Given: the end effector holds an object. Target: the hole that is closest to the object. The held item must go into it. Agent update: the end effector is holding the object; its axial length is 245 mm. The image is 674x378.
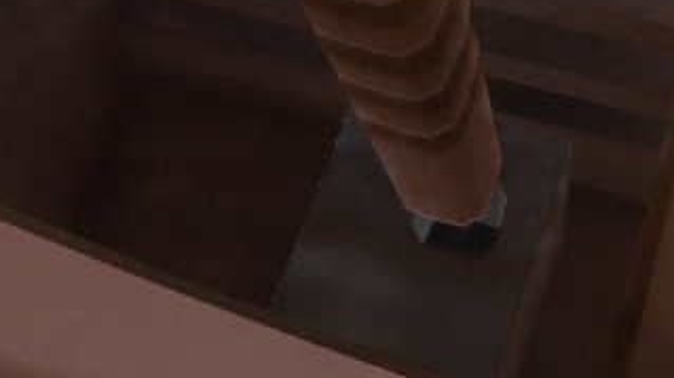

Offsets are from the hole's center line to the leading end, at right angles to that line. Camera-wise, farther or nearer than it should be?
Nearer
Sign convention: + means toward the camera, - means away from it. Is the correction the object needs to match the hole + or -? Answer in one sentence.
The correction is -.
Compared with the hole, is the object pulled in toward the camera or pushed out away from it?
Pulled in
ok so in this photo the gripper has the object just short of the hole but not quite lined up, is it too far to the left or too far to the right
too far to the left
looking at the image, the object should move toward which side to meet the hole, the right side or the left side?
the right side
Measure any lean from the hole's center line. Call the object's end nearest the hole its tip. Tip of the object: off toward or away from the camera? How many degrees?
Away, 8°
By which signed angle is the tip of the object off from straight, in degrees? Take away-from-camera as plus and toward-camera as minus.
+8°
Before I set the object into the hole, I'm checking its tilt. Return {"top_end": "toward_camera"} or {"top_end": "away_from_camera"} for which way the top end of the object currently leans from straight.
{"top_end": "toward_camera"}
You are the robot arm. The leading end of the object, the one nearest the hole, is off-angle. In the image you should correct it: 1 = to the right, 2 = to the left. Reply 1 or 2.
2
